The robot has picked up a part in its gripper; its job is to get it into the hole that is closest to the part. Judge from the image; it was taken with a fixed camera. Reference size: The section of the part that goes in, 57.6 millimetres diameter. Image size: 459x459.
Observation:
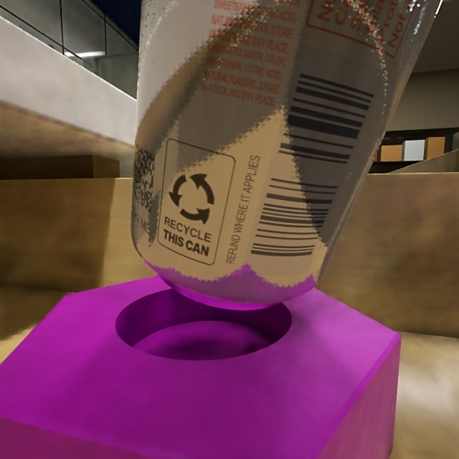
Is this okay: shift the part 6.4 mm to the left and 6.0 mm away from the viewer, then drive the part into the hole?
Not yet. Swing the part's top 10.0 degrees to the left and 20.1 degrees away from the viewer, pivoting on its lower end. Then make that move, and push it straight in.

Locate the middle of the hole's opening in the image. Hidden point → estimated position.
[206, 310]

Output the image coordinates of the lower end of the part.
[225, 259]

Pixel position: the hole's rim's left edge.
[120, 312]

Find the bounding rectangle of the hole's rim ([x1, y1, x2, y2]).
[115, 284, 292, 360]

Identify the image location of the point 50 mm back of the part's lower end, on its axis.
[265, 85]

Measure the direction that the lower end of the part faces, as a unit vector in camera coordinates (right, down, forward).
[-0.20, 0.88, 0.42]

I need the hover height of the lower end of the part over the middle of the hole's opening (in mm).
19.6 mm

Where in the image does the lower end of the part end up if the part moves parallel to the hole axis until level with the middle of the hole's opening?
[224, 318]

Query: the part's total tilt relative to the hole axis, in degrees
22.4 degrees
